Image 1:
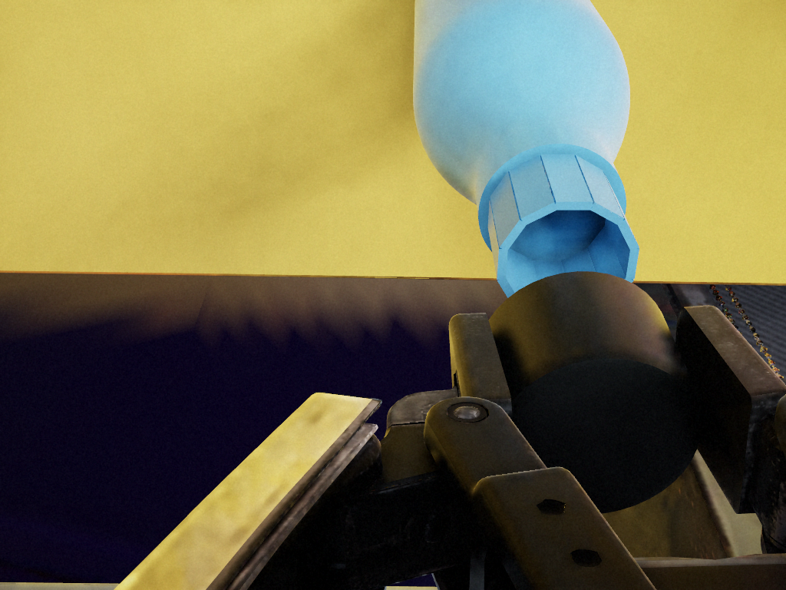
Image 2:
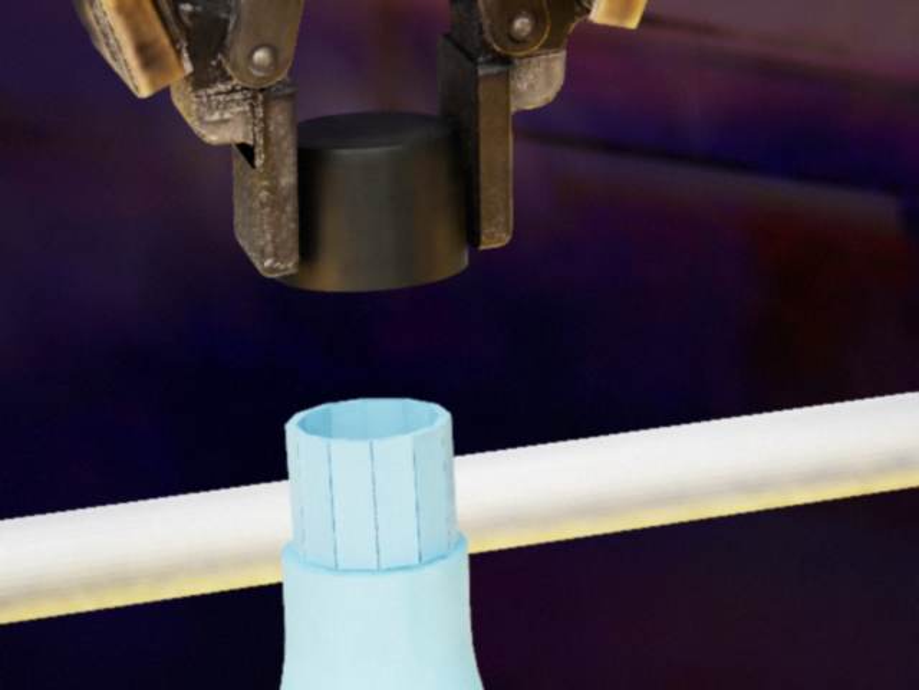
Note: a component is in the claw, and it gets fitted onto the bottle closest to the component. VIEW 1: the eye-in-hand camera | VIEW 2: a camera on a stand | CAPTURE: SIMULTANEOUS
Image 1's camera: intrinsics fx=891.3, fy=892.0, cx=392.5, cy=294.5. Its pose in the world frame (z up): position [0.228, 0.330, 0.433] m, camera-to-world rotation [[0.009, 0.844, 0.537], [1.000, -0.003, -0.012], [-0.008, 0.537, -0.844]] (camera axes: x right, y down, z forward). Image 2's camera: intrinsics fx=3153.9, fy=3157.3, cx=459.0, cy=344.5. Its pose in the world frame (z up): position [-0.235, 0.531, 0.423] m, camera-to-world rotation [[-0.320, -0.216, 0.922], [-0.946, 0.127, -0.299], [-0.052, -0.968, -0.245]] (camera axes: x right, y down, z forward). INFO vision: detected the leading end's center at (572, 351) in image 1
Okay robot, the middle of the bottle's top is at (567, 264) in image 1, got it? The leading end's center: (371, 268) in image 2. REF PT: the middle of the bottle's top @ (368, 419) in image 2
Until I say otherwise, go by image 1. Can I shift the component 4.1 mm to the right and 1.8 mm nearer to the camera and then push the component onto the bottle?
Yes. It's already straight, so go ahead.
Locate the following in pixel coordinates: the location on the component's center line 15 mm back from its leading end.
(586, 399)
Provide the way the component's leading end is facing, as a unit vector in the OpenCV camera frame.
[0.00, -0.53, 0.85]
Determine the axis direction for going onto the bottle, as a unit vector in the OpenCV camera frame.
[0.01, -0.54, 0.84]
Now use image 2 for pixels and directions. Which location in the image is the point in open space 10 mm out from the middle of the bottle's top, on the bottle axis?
(365, 369)
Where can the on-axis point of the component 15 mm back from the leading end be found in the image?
(365, 192)
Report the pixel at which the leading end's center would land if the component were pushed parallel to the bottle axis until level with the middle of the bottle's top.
(379, 413)
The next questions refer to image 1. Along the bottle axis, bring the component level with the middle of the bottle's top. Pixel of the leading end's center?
(551, 276)
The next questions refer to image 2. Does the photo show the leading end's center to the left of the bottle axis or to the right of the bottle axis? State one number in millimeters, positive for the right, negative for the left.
2.3
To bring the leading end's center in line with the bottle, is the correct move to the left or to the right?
left
